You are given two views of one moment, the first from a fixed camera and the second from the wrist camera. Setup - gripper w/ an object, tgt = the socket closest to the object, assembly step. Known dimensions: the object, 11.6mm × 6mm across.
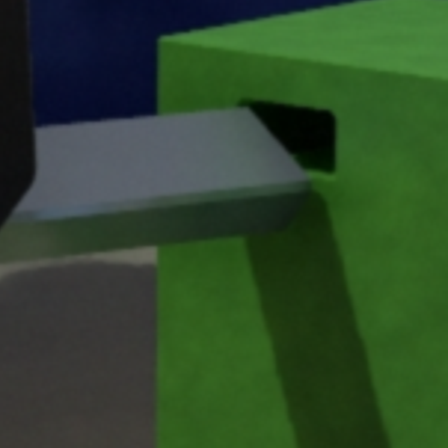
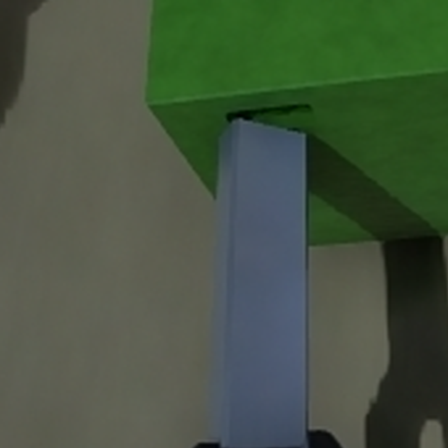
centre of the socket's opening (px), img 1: (285, 139)
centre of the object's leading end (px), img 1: (264, 166)
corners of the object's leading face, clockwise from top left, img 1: (243, 102), (316, 184), (285, 231), (212, 148)
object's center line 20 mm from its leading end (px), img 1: (128, 181)
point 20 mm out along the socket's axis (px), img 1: (150, 165)
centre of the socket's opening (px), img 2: (271, 119)
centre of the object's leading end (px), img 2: (264, 136)
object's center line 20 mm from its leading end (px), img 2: (262, 263)
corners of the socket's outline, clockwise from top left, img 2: (223, 112), (309, 103), (318, 125), (235, 134)
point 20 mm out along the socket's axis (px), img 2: (272, 251)
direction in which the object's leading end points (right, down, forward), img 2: [0.02, -0.88, 0.47]
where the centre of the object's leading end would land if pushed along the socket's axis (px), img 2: (264, 128)
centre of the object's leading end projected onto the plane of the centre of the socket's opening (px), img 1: (272, 165)

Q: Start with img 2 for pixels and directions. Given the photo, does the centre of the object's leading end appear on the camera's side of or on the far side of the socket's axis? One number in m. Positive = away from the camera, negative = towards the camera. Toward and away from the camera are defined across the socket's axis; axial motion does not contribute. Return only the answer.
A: +0.003

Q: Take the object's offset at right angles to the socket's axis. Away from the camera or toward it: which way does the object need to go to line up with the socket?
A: toward

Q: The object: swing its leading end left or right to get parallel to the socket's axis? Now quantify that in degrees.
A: 1° left

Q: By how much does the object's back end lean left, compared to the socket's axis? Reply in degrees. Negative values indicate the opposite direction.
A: +1

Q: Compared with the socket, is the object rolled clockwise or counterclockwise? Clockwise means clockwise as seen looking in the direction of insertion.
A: clockwise

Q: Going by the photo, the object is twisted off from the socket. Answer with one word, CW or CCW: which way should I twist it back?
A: CCW

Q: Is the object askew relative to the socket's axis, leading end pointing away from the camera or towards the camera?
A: away

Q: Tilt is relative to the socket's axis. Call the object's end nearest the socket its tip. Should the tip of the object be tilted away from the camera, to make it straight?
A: No

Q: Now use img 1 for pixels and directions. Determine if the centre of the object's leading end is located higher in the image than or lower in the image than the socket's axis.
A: lower

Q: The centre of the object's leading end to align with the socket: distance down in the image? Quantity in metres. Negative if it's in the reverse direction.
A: -0.002
